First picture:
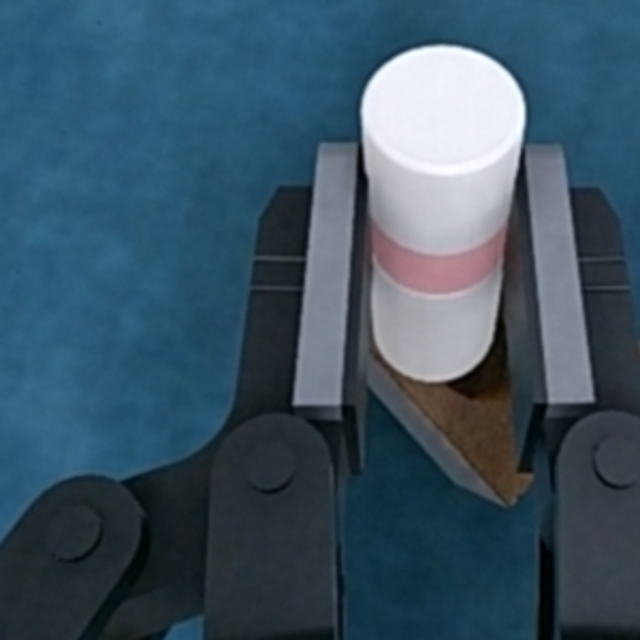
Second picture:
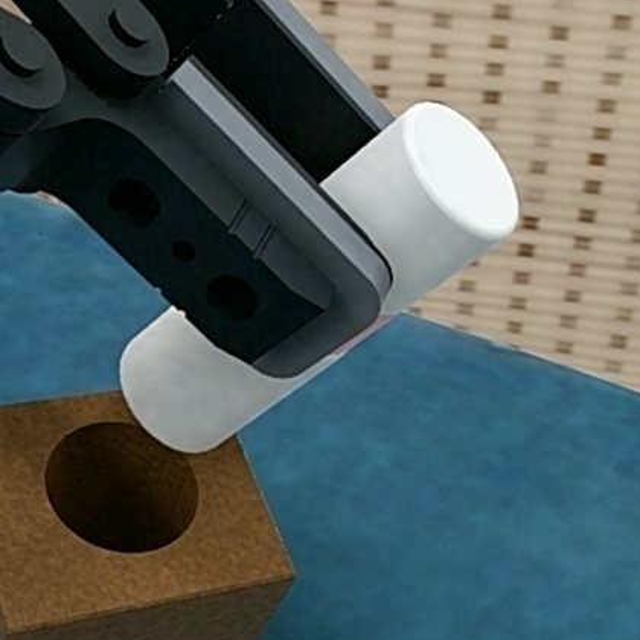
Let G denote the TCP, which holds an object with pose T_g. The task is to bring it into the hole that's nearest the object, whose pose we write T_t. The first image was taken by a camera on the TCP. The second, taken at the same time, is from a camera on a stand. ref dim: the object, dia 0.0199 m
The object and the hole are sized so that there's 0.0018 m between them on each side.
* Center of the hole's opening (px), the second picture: (122, 485)
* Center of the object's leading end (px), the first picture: (433, 326)
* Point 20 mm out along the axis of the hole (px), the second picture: (152, 406)
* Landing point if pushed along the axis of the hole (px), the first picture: (425, 330)
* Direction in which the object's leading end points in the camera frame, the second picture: [-0.62, 0.43, 0.66]
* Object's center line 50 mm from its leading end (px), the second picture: (408, 212)
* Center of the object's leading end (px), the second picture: (171, 395)
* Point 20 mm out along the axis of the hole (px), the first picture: (515, 326)
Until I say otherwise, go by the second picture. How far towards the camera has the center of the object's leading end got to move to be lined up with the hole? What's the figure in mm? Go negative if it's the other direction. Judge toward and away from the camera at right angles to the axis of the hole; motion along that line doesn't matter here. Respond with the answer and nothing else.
11
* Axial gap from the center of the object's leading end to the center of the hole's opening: 10 mm
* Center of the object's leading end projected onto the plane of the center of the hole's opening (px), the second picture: (156, 434)
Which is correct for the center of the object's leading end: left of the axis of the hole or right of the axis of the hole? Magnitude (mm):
Right, 2 mm
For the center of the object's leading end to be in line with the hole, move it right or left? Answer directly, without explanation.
Left
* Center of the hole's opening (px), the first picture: (489, 333)
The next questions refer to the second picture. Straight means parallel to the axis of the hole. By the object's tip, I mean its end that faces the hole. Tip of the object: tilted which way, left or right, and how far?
23° to the left
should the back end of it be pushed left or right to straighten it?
left
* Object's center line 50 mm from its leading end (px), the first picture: (441, 152)
